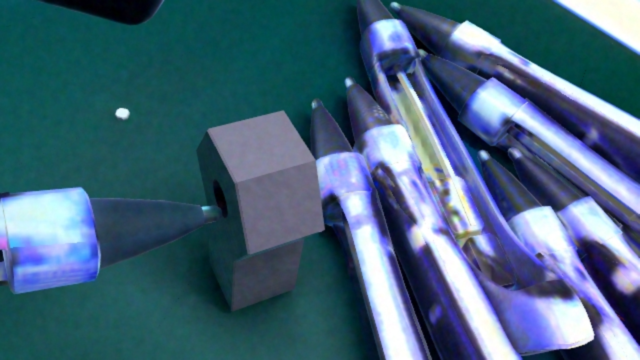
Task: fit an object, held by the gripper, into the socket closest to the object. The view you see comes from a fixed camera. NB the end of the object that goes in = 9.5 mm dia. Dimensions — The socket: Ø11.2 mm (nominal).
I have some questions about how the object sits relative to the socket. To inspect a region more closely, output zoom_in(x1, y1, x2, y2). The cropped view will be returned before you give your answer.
zoom_in(110, 110, 310, 310)
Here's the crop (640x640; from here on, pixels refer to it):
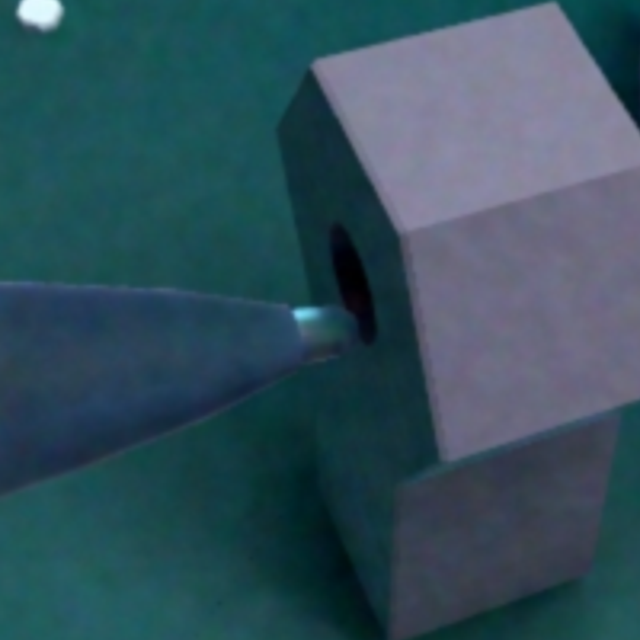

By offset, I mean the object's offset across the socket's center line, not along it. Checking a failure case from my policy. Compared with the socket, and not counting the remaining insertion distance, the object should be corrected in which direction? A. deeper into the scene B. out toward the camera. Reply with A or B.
A

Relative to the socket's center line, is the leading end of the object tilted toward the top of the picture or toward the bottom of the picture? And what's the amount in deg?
5.4° down

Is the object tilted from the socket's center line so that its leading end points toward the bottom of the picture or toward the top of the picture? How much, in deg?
5.4° down

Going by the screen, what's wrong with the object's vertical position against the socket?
It's low

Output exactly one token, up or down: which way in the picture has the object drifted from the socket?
down

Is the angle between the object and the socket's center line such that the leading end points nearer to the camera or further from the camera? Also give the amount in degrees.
8.1° further

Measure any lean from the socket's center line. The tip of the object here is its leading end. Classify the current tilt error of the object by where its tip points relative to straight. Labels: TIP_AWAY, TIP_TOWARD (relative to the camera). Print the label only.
TIP_AWAY
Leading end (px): (353, 327)
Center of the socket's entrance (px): (352, 284)
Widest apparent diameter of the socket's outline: 132 px
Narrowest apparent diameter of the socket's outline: 30 px
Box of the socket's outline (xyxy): [330, 221, 376, 347]
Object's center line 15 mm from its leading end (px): (176, 361)
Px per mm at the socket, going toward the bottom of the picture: 11.6
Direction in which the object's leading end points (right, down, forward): [0.85, -0.15, 0.50]
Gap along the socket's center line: 2.6 mm
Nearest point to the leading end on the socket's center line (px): (324, 292)
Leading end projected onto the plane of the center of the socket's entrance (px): (382, 318)
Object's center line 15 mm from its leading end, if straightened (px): (174, 380)
